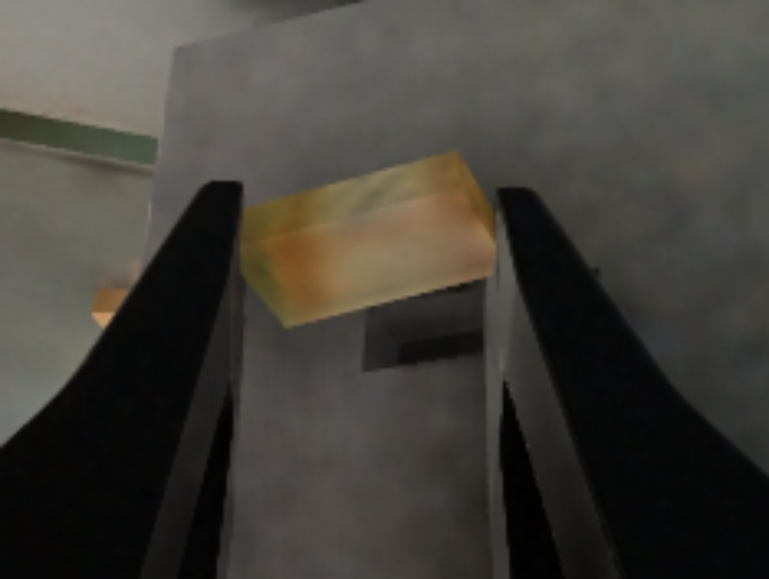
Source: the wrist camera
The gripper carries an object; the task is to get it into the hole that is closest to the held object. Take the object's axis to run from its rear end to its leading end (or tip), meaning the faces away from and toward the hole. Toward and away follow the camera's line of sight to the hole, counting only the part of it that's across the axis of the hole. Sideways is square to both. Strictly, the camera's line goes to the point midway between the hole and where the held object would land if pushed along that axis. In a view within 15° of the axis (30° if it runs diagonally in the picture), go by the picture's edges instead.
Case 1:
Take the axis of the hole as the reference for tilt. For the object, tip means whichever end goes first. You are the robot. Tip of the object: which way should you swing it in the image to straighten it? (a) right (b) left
a
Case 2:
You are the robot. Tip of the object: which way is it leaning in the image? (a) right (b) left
b
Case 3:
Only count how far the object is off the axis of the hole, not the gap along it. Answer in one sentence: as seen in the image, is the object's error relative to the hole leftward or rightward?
Its error is leftward.
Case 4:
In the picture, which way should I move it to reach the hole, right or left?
right
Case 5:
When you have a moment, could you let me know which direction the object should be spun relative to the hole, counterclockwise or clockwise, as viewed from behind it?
Clockwise
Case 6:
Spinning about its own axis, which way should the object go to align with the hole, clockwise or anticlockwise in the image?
It should go clockwise.
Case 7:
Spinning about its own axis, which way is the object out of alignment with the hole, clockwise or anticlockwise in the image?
It's out anticlockwise.
